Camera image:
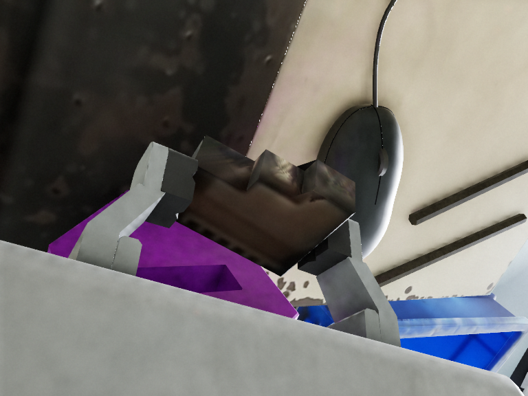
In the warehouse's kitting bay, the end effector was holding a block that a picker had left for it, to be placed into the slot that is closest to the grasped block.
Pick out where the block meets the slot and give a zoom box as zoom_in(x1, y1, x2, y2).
zoom_in(0, 0, 320, 320)
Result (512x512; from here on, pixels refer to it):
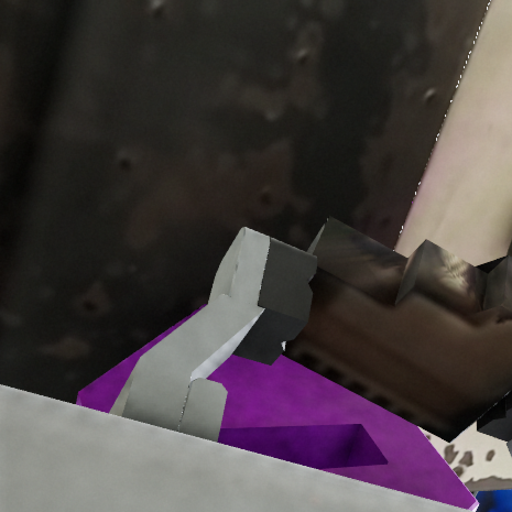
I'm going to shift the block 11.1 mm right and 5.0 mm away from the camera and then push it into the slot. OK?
No. That move goes the wrong way. Tilt the block's back end 14° left and 18° away from the camera, pivoting on its leading end. Roll it 31° counterclockwise, as seen from its back end. Move the block 11.1 mm left and 5.0 mm away from the camera. Then slide it straight in.
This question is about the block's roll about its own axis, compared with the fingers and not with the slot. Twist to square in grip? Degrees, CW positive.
-13°
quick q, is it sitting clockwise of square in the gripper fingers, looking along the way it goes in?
yes
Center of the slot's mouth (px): [287, 447]
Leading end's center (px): [364, 371]
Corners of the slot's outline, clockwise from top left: [174, 430], [361, 423], [389, 464], [194, 478]
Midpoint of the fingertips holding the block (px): [406, 305]
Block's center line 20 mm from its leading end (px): [409, 317]
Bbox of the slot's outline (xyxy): [174, 423, 389, 478]
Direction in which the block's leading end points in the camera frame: [-0.52, 0.60, 0.61]
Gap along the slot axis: 29.1 mm
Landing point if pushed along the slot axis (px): [327, 473]
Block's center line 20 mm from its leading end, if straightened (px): [392, 292]
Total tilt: 23°
